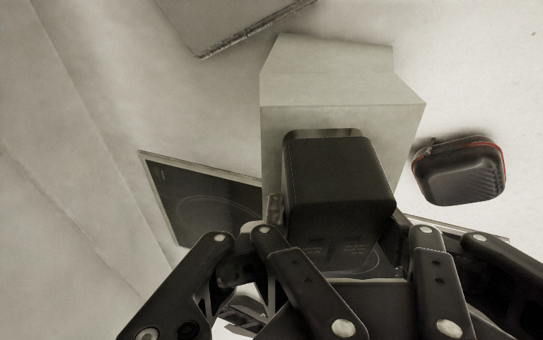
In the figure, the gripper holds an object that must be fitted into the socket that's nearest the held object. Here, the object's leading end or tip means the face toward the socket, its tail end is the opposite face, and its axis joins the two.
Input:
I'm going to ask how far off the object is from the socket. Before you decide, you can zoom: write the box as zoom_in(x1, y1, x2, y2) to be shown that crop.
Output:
zoom_in(220, 80, 430, 290)
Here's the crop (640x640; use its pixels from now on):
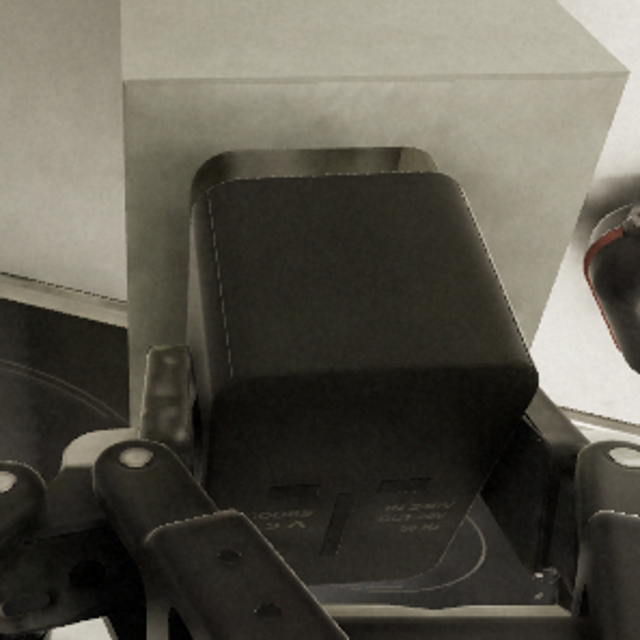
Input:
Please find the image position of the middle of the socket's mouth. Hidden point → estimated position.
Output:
(299, 303)
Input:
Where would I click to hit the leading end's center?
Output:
(305, 313)
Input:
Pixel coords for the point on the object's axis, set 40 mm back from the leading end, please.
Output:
(344, 497)
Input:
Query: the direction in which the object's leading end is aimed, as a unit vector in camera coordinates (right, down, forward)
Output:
[-0.05, -0.75, 0.66]
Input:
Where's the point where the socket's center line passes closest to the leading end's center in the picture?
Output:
(310, 342)
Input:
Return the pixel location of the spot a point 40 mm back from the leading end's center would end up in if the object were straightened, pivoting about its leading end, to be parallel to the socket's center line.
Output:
(347, 473)
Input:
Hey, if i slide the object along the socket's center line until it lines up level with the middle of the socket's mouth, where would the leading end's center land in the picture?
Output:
(295, 274)
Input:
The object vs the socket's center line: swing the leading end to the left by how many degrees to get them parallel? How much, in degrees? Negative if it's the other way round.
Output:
2
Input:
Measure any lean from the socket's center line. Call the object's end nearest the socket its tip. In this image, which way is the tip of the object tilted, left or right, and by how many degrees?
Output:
Right, 2 degrees
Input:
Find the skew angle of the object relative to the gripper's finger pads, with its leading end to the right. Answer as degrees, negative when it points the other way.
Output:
-4
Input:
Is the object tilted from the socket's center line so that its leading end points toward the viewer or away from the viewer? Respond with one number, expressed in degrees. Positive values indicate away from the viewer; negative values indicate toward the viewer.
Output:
-10
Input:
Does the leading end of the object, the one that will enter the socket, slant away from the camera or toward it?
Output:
toward
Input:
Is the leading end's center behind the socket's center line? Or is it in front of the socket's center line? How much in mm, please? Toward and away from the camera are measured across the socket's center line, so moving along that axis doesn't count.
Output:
In front, 8.2 mm
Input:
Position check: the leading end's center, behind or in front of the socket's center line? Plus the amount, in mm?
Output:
In front, 8.2 mm
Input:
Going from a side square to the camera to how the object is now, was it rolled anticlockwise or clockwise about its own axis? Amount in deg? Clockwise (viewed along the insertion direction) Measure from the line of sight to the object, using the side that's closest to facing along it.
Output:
Clockwise, 14°
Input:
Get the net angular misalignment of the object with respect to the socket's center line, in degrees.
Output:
10°
